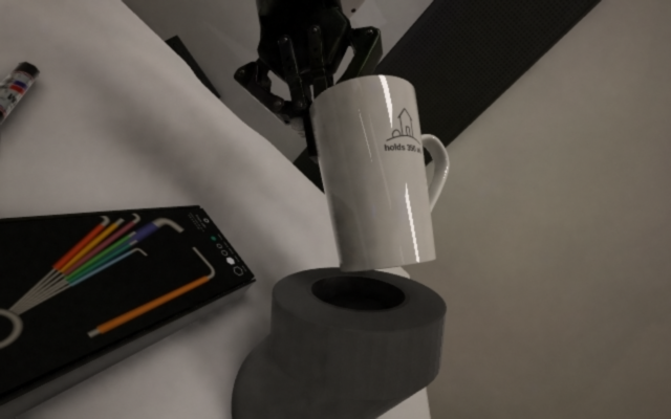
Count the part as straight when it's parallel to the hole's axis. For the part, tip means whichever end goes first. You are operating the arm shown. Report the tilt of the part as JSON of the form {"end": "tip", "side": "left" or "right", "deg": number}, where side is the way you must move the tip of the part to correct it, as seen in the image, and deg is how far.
{"end": "tip", "side": "left", "deg": 13}
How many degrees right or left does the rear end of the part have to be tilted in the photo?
13° right.
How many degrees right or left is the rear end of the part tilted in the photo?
13° left.
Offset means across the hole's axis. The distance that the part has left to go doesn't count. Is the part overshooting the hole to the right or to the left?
right
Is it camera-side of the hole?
Yes.
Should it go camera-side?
No.
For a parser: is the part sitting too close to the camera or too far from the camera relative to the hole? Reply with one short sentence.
It is too close to the camera.
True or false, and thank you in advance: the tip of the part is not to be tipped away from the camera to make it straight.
False
